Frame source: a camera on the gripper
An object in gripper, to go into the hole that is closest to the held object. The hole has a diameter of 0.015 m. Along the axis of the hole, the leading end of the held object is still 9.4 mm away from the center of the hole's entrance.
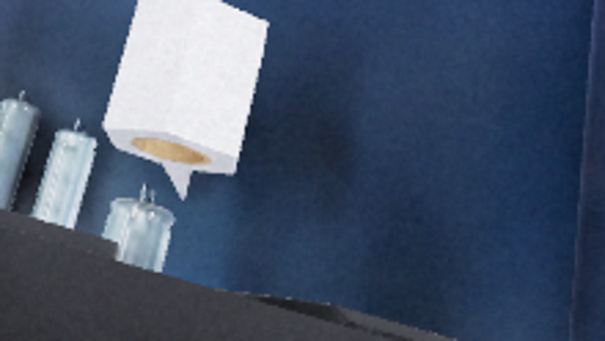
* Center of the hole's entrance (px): (170, 151)
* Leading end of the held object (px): (149, 187)
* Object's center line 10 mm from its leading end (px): (137, 232)
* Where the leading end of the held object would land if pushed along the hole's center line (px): (160, 145)
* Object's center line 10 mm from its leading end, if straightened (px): (137, 232)
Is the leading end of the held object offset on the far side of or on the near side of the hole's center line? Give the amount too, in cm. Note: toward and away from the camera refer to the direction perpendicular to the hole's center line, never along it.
Unclear from this view: somewhere between 1.00 cm to the near side and 0.20 cm to the far side. A closer look or another angle would help.
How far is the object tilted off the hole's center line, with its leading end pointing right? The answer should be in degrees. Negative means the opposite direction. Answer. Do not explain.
0.1
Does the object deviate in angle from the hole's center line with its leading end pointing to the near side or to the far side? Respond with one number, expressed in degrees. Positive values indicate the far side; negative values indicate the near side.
-1.1
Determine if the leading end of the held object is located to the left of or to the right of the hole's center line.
Left
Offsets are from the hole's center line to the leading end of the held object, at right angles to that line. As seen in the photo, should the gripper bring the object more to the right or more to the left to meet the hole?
It should bring it more to the right.
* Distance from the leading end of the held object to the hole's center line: 0.44 cm
